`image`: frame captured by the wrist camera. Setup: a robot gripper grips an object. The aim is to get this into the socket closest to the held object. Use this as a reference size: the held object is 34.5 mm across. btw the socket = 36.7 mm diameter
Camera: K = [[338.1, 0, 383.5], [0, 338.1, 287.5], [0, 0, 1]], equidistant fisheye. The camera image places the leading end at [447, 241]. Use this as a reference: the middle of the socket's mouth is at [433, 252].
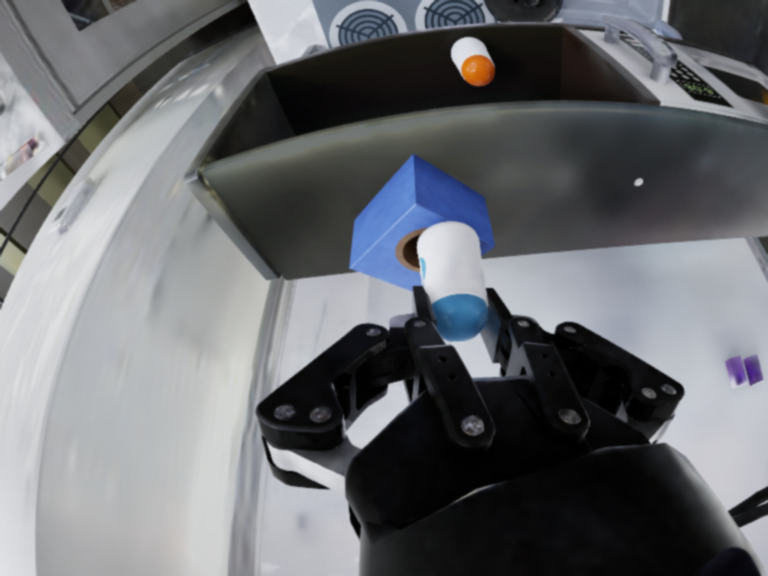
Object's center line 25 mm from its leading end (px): [452, 277]
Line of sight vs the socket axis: 53°
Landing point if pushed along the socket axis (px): [447, 236]
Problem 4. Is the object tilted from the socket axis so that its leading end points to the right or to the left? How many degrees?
2° left
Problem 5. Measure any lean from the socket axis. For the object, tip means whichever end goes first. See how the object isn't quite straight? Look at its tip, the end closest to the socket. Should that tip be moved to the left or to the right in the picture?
Right
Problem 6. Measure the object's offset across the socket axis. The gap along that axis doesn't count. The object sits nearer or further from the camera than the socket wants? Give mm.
Nearer, 13 mm.
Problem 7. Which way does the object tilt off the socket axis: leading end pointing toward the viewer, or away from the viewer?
Away
